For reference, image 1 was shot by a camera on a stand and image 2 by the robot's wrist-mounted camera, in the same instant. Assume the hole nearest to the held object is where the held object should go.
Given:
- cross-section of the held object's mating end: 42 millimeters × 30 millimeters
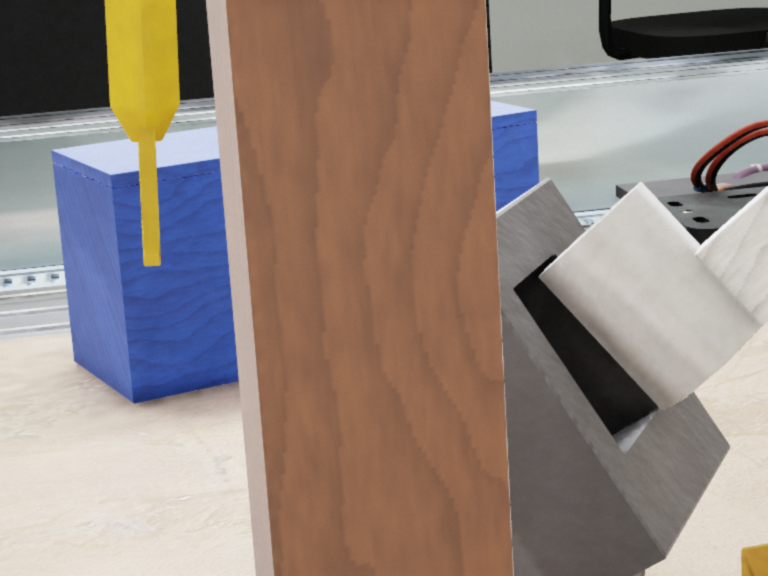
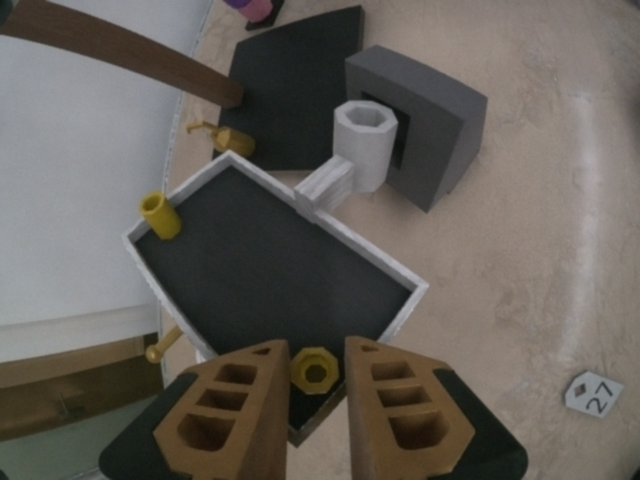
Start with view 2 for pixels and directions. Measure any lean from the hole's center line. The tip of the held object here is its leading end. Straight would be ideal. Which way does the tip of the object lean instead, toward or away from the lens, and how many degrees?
Away from the lens, 11°

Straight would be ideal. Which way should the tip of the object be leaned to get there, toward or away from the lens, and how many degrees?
Toward the lens, 11°
